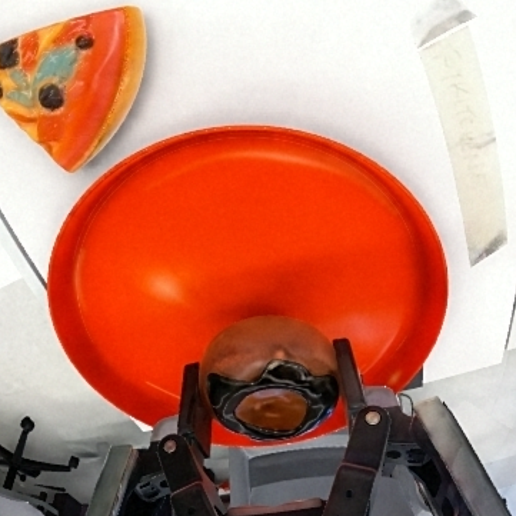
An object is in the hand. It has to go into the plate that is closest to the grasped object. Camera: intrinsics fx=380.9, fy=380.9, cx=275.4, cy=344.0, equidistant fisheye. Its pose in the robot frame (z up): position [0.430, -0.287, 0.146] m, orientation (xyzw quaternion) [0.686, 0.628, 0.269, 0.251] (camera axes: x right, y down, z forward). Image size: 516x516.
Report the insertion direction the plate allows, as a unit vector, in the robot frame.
[0.00, 0.00, -1.00]

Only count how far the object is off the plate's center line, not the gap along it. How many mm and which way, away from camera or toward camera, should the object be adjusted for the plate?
8.8 mm toward the camera.

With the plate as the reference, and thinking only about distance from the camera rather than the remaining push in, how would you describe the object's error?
Further from the camera than the target

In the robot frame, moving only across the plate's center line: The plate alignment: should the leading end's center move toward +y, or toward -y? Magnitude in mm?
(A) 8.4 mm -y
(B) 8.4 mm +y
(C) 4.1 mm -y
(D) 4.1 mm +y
A

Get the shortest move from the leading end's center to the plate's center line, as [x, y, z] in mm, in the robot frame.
[-9.5, -8.4, 0.0]

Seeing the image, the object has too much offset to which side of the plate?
The right

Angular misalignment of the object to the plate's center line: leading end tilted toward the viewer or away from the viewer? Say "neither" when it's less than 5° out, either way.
neither
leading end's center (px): (269, 363)
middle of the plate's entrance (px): (247, 337)
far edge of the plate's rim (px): (253, 445)
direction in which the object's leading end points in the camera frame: [-0.06, -0.69, 0.72]

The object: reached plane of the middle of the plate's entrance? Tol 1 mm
no
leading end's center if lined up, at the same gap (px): (247, 349)
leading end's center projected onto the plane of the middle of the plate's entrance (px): (268, 351)
